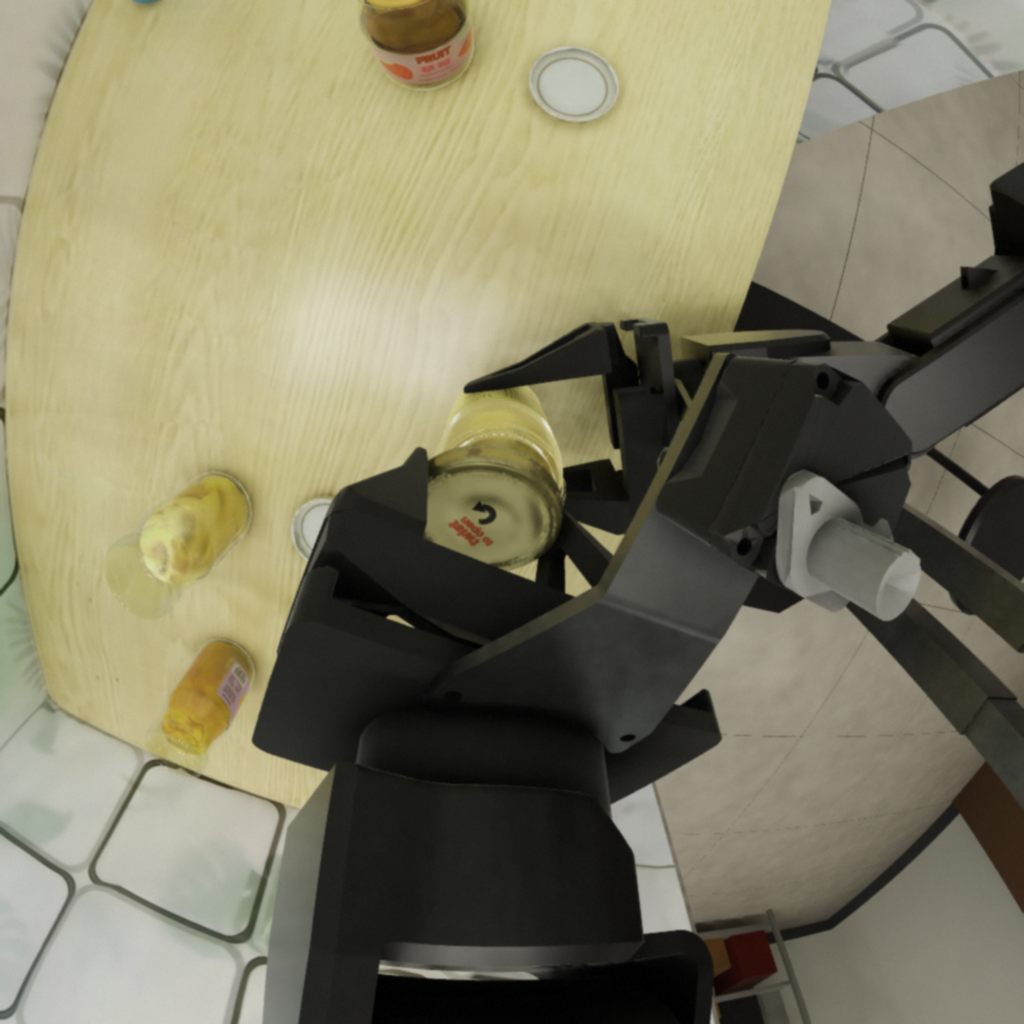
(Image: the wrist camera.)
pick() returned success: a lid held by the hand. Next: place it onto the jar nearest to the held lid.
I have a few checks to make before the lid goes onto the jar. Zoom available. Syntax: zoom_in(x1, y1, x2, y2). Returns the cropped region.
zoom_in(310, 400, 590, 680)
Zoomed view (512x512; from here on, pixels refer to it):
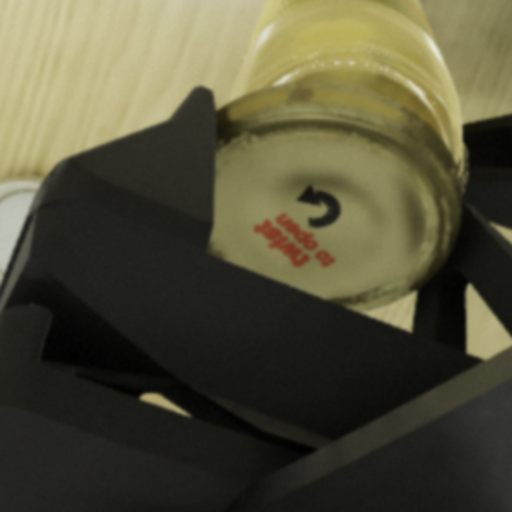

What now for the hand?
Swing the lid's tail end 19.7° to the near side, pivoting on its leading end. Shift the lid 5.1 mm right. Then push it straight on.

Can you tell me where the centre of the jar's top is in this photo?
(344, 174)

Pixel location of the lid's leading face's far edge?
(319, 292)

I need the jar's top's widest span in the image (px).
242 px

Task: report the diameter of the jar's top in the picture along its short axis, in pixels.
223 px

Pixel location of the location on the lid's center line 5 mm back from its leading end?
(317, 214)

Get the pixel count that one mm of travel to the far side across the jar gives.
4.5

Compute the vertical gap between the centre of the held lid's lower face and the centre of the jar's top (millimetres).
12.1 mm

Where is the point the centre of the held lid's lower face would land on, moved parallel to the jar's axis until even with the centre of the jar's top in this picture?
(319, 174)
